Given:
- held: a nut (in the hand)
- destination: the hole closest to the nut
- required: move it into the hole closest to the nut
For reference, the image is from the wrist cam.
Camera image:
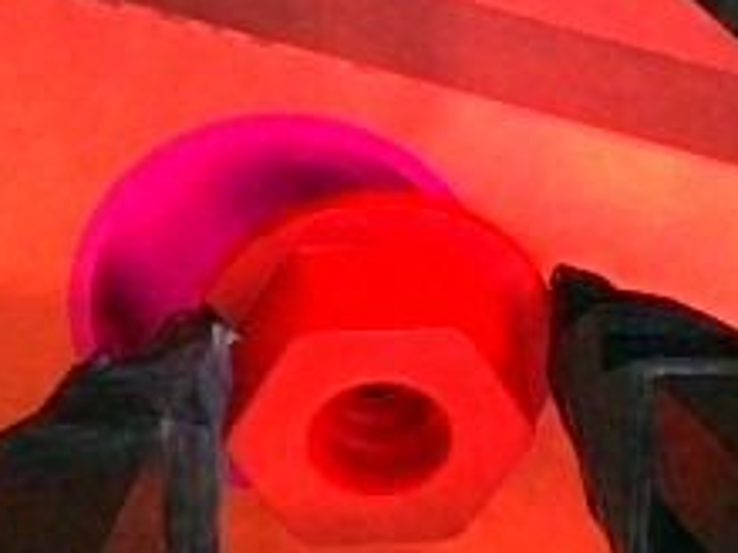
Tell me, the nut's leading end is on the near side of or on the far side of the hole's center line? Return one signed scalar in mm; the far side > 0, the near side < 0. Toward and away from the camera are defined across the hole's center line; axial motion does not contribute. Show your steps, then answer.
Leading end at (373, 342), hole at (281, 310)
Gap along the axis ≈ 11.4 mm
Pushed straight in, it lands at (370, 285)
Its miss has a component of 25.0 px to the near side
Scale that way ≈ 8.93 px/mm
Offset = 25.0 / 8.93 = 2.8 mm
Answer: -2.8
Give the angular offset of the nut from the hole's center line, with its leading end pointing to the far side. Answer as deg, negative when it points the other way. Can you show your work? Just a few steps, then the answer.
If it were straight, the nut would be seen about 29° from end-on
It's seen about 38° from end-on
Its back end leans 38 - 29 = 9° to the far side, so its leading end points to the near side
Answer: -9
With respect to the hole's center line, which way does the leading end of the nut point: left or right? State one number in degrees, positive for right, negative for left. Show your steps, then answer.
Leading end at (373, 342)
10 mm back along its center line: (377, 414)
If it were straight, that would be at (375, 399)
The difference has a component of 2.4 px right
At about 11.42 px/mm, that's 2.4 / 11.42 = 0.2 mm
Its back end leans asin(0.2 / 10) = 1° that way, so its leading end points left
Answer: -1
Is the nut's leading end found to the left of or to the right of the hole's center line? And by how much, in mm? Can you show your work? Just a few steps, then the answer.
Leading end at (373, 342), hole at (281, 310)
Gap along the axis ≈ 11.4 mm
Pushed straight in, it lands at (370, 285)
Its miss has a component of 88.7 px right
Scale that way ≈ 10.01 px/mm
Offset = 88.7 / 10.01 = 8.9 mm
Answer: 8.9 mm right
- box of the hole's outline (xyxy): [89, 134, 470, 473]
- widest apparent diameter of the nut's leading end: 368 px
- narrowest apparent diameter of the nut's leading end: 293 px
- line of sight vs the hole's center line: 28°
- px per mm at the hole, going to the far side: 8.9
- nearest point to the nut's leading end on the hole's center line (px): (277, 369)
